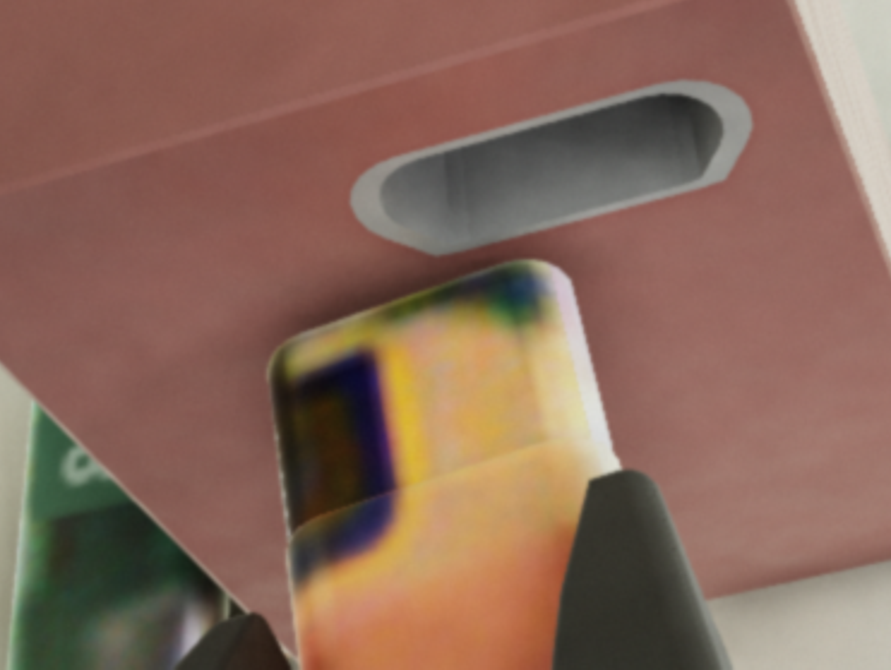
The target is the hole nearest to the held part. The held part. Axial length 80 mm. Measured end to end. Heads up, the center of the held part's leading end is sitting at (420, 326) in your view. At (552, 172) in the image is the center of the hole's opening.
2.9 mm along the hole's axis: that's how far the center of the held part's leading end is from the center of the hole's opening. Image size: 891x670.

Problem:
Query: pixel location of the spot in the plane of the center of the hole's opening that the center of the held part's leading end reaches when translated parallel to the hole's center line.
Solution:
(417, 291)
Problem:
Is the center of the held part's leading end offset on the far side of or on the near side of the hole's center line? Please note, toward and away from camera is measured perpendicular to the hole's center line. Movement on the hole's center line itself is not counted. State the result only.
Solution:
Far side
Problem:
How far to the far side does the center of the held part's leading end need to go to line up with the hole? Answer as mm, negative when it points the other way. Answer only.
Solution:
-12
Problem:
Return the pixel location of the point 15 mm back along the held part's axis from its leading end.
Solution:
(456, 518)
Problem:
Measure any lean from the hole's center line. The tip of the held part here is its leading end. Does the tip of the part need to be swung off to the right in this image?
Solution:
Yes.
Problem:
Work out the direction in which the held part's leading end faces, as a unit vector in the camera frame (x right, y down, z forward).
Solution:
[-0.15, -0.72, 0.68]
